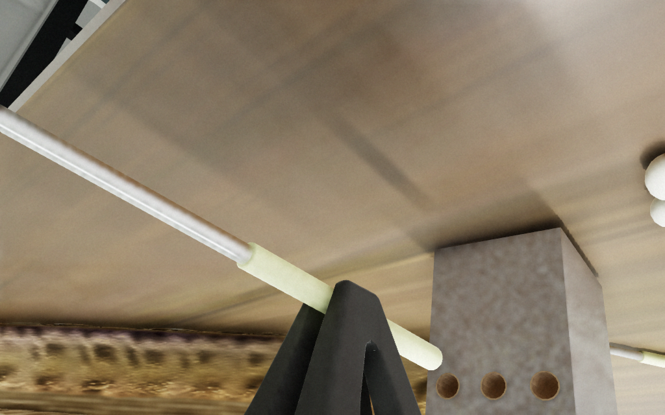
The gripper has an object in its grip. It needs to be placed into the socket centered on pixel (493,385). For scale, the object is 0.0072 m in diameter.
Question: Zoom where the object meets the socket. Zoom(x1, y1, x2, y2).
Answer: zoom(370, 275, 510, 415)
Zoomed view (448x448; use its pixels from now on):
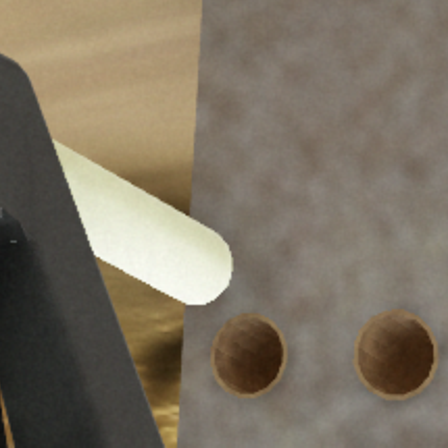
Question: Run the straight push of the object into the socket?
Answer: Not yet. Swing the object's tail end 2° right, pivoting on its leading end. Shift the object 9.1 mm right and 4.2 mm toward the bottom of the picture. Then slide it straight in.
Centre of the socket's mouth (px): (395, 354)
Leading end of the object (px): (208, 272)
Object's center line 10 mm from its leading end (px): (154, 242)
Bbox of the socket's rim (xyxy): [357, 314, 433, 394]
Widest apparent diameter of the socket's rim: 81 px
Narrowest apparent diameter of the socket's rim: 76 px
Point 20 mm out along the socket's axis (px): (307, 297)
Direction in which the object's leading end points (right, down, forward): [0.63, 0.47, 0.62]
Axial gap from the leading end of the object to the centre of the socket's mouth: 21.0 mm
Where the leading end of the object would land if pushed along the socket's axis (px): (304, 331)
